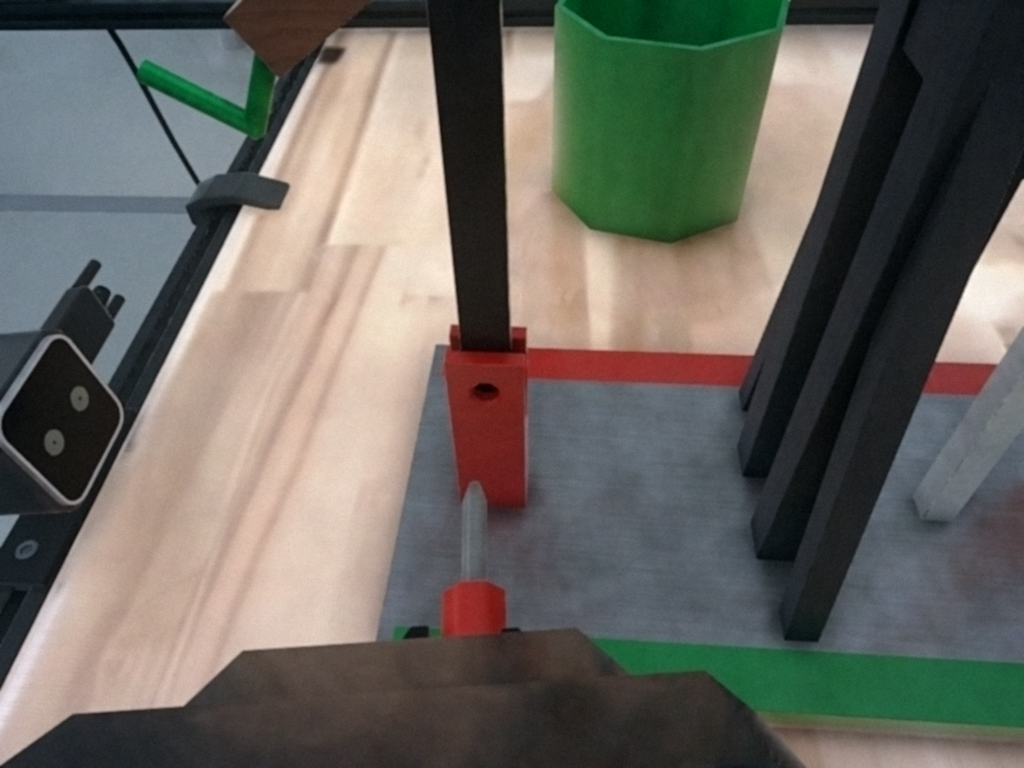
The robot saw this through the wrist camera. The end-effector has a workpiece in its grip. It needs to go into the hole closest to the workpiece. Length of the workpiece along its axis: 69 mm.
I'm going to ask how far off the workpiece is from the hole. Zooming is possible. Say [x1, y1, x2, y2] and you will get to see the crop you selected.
[340, 370, 600, 630]
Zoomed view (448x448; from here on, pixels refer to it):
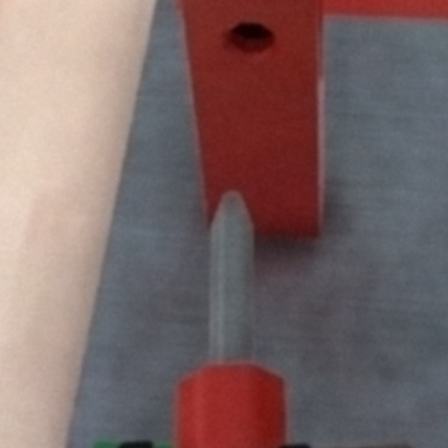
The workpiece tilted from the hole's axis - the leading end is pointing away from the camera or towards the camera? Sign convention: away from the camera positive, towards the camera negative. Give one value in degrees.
4
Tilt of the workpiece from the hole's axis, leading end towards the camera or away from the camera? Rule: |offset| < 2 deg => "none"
Away
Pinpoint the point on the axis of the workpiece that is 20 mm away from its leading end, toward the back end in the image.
(232, 307)
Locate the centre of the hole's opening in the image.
(250, 41)
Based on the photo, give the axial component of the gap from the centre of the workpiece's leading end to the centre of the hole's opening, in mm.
28
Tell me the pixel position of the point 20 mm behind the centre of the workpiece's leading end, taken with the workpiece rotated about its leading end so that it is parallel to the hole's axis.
(217, 312)
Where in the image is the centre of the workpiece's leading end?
(232, 194)
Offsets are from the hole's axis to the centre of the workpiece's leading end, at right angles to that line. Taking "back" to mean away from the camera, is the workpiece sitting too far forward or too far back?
too far back
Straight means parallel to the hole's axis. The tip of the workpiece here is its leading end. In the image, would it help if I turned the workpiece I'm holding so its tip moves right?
Yes
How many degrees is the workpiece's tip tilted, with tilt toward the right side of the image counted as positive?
-6°
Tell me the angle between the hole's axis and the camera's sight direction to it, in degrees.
48
